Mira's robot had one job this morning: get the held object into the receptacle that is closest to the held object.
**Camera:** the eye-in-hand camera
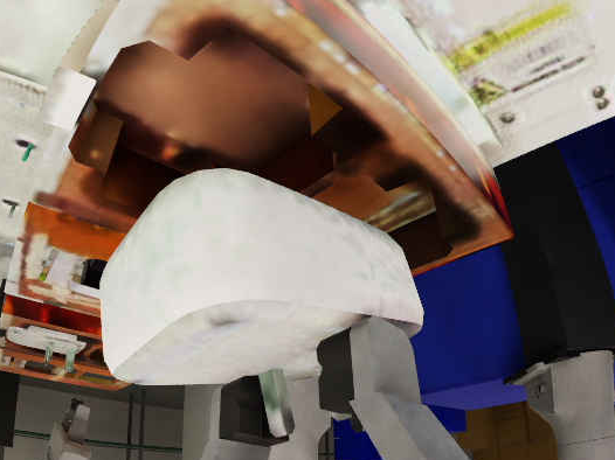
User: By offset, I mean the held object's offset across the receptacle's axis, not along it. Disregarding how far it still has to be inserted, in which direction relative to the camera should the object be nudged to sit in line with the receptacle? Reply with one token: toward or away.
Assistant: away

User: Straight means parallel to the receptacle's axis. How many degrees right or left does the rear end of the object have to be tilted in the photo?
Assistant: 12° left.

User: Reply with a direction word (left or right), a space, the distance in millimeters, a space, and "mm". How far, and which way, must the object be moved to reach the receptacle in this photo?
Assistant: left 21.2 mm

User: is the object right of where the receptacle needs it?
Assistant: yes
